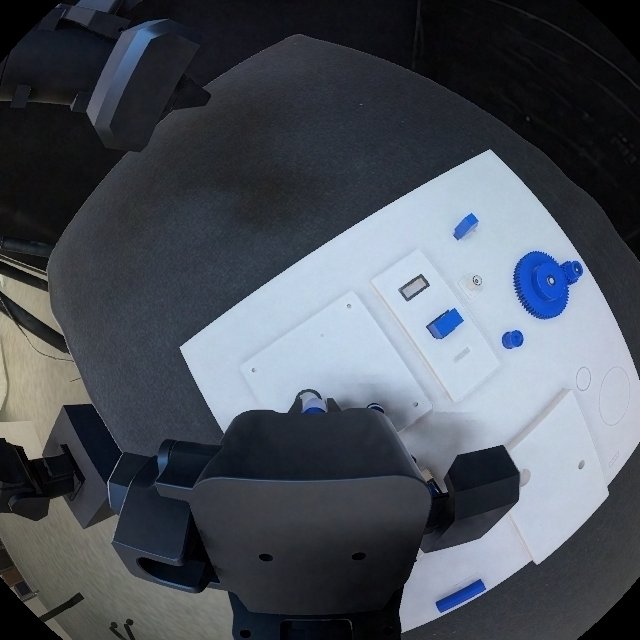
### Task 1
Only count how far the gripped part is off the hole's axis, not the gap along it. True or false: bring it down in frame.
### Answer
False
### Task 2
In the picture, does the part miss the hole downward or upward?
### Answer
It misses downward in the picture.
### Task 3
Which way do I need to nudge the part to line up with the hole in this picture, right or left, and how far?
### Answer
Left, 5.8 mm
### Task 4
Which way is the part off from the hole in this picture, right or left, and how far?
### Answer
Right, 5.8 mm
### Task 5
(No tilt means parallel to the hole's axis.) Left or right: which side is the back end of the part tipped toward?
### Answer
Right
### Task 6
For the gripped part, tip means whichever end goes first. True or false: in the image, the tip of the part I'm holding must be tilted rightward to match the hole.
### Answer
True
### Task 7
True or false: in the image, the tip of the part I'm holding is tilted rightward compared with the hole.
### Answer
False
